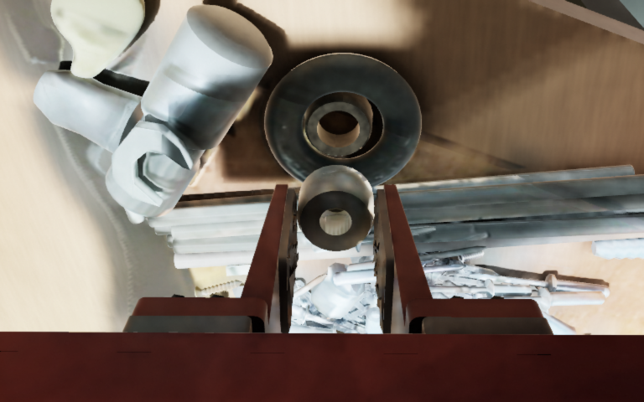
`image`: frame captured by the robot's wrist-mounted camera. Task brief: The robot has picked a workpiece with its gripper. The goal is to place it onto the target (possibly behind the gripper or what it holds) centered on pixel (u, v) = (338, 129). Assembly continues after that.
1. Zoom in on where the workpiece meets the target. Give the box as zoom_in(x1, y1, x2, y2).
zoom_in(230, 100, 450, 320)
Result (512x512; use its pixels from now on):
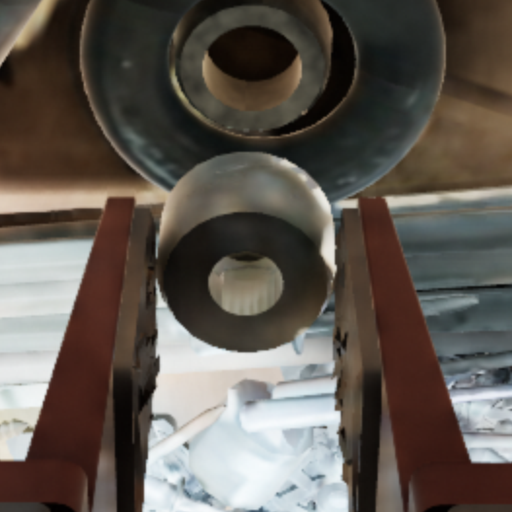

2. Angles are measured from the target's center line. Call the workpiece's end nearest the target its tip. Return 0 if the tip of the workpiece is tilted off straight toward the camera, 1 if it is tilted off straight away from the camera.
1

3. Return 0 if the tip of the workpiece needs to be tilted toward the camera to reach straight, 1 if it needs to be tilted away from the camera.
0

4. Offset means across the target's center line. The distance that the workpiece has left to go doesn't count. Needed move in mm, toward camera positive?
9.0 mm

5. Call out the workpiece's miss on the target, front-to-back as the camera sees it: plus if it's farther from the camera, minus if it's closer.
+9.0 mm

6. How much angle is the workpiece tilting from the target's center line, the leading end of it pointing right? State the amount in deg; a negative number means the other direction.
0
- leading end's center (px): [247, 229]
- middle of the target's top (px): [251, 69]
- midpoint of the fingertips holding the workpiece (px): [245, 283]
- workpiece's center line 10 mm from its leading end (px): [246, 267]
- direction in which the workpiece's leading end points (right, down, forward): [0.03, -0.49, 0.87]
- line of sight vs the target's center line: 31 degrees
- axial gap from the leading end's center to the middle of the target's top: 25.6 mm
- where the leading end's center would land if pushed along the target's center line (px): [249, 123]
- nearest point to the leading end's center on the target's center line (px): [249, 172]
